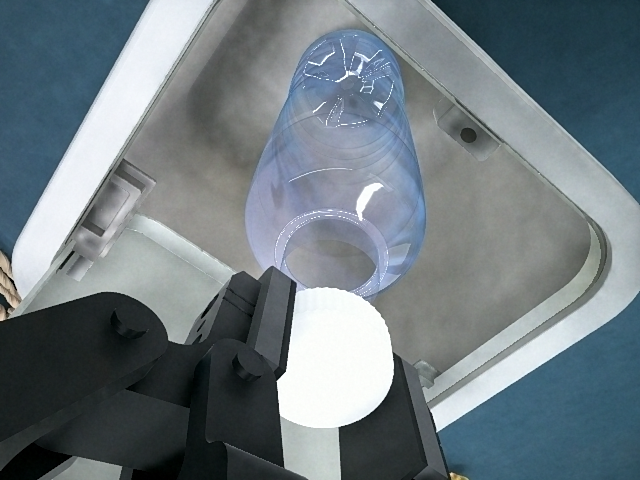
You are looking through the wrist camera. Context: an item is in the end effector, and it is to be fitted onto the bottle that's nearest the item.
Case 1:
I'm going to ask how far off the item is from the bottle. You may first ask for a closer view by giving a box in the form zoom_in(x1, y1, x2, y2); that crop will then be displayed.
zoom_in(180, 130, 530, 480)
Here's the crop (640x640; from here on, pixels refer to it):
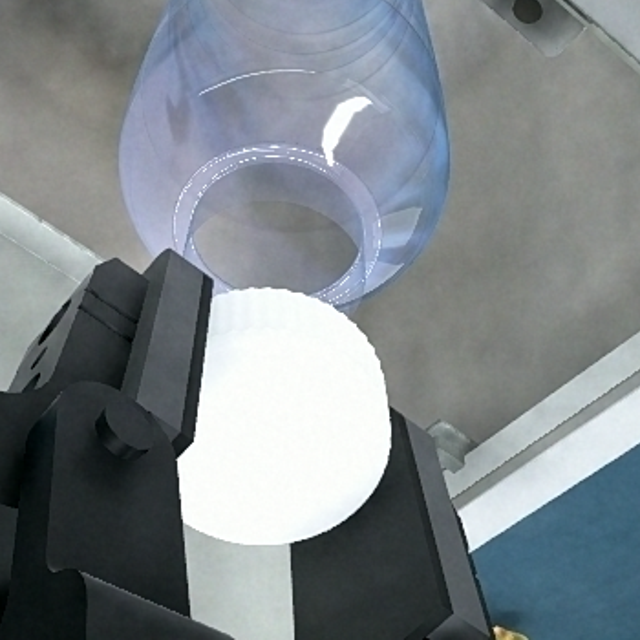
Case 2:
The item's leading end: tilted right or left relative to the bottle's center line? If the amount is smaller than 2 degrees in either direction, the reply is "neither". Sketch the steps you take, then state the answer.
Leading end at [262, 394]
10 mm back along its center line: [262, 441]
If it were straight, that would be at [257, 453]
The difference has a component of 4.0 px right
At about 8.3 px/mm, that's 4.0 / 8.3 = 0.5 mm
Its tail end leans asin(0.5 / 10) = 3° that way, so its leading end points left
=> left
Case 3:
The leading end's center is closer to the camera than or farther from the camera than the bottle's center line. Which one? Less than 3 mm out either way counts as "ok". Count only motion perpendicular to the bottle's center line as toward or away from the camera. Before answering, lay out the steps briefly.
Leading end at [262, 394], bottle at [276, 237]
Gap along the axis ≈ 23.9 mm
Pushed straight on, it lands at [272, 282]
Its miss has a component of 45.5 px farther from the camera
Scale that way ≈ 5.44 px/mm
Offset = 45.5 / 5.44 = 8.4 mm
=> farther
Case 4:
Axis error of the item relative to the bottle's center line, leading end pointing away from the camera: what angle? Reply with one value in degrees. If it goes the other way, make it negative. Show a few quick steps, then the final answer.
If it were straight, the item would be seen about 44° from end-on
It's seen about 33° from end-on
Its tail end leans 44 - 33 = 11° closer to the camera, so its leading end points farther from the camera
=> +11
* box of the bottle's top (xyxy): [171, 145, 382, 318]
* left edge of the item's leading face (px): [140, 386]
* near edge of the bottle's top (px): [284, 145]
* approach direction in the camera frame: [0.07, -0.54, 0.84]
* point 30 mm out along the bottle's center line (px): [262, 380]
